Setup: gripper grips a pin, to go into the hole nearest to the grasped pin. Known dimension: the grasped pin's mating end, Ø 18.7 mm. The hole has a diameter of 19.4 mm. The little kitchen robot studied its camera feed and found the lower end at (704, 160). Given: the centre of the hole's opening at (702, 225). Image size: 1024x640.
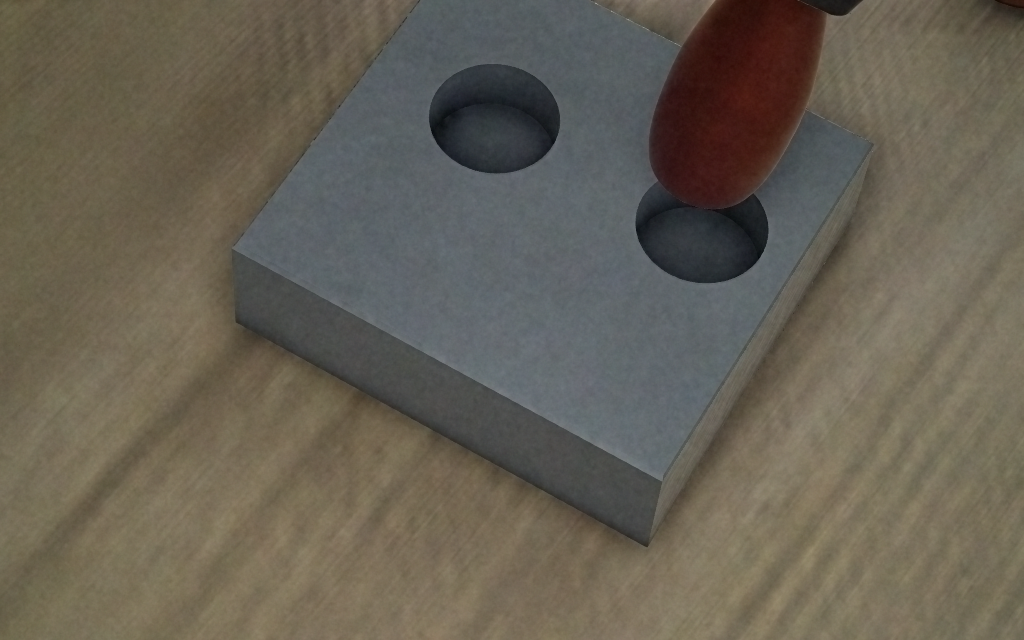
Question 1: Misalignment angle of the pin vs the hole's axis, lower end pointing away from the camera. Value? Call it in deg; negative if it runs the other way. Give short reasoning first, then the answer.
If it were straight, the pin would be seen about 34° from end-on
It's seen about 34° from end-on
Its top leans 34 - 34 = 0°
=> 0
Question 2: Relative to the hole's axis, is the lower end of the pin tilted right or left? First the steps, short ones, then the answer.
Lower end at (704, 160)
30 mm back along its center line: (759, 44)
If it were straight, that would be at (731, 35)
The difference has a component of 29.8 px right
At about 7.66 px/mm, that's 29.8 / 7.66 = 3.9 mm
Its top leans asin(3.9 / 30) = 7° that way, so its lower end points left
=> left
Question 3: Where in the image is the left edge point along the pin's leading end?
(647, 143)
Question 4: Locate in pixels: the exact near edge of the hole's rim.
(690, 281)
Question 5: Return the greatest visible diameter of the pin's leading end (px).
120 px
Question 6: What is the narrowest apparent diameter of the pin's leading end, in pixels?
99 px
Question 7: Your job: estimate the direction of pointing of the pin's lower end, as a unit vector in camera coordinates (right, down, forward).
[-0.18, 0.46, 0.87]
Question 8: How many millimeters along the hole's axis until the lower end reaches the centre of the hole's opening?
17.5 mm
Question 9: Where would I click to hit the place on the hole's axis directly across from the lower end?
(716, 160)
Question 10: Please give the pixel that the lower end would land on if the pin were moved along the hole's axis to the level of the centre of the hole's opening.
(690, 225)
